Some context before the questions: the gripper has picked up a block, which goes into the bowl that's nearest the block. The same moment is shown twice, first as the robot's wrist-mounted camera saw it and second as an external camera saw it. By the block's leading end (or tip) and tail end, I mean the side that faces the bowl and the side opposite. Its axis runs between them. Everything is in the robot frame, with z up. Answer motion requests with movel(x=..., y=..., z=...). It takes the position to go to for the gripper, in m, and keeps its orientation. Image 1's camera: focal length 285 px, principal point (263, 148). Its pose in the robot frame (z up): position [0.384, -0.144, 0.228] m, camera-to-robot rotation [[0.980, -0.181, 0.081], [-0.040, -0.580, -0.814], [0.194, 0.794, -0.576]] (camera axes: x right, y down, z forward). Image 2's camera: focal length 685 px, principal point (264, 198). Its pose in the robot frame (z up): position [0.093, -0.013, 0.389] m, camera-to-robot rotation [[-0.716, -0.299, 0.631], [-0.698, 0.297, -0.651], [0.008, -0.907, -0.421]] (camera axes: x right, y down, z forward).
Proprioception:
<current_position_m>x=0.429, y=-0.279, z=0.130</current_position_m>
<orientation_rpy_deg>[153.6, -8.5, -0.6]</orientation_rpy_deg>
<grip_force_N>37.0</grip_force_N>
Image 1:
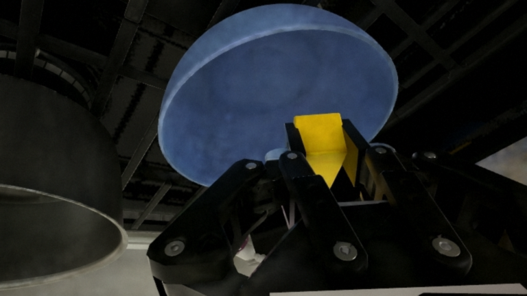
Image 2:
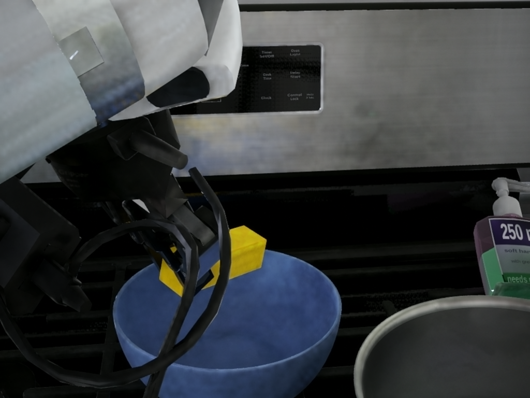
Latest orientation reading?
[153.6, -8.5, -0.6]
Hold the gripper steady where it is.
movel(x=0.429, y=-0.279, z=0.130)
